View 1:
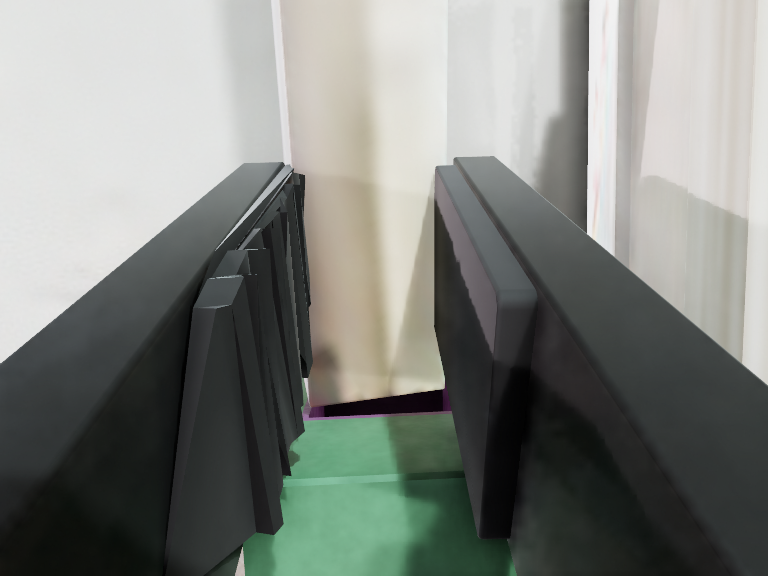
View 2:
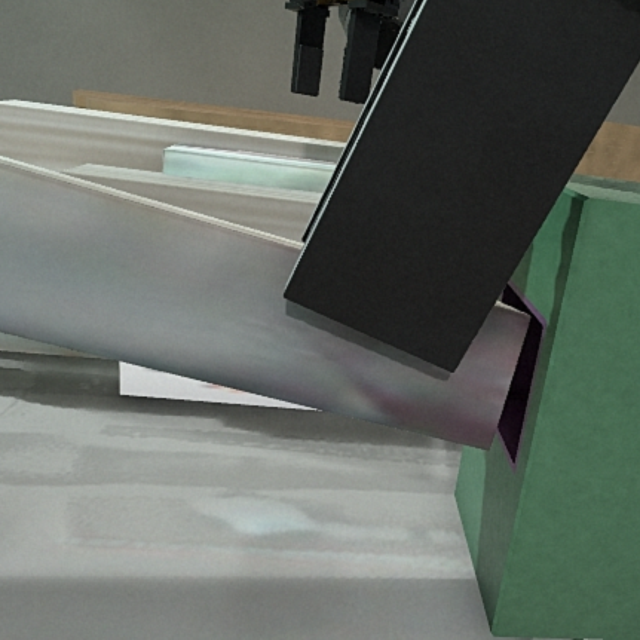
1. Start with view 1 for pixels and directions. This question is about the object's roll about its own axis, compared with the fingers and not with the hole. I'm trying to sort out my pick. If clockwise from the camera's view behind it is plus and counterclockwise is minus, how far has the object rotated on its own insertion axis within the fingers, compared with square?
-13°
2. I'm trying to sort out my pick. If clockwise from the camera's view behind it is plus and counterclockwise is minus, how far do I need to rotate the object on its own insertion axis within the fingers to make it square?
13°
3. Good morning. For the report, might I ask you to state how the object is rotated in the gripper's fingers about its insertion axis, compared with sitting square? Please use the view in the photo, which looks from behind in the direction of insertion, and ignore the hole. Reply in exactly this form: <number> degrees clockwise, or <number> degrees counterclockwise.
13 degrees counterclockwise
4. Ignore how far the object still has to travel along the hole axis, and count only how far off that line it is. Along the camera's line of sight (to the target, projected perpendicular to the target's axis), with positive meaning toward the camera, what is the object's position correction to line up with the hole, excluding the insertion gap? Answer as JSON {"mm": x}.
{"mm": -0.7}
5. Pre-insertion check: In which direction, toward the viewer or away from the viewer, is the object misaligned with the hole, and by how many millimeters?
Toward the viewer, 0.7 mm
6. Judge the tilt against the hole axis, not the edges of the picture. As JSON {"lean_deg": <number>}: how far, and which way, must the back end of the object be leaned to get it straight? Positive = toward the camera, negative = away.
{"lean_deg": -10}
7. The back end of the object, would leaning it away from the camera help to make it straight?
Yes
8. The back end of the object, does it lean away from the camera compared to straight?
No
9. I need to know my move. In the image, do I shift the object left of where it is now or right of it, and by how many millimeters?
Right of it, 3.4 mm
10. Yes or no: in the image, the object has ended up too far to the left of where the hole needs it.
Yes
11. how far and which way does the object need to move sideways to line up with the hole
3.4 mm right
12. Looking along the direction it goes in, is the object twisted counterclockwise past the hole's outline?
Yes.
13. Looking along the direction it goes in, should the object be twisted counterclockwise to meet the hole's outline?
No.
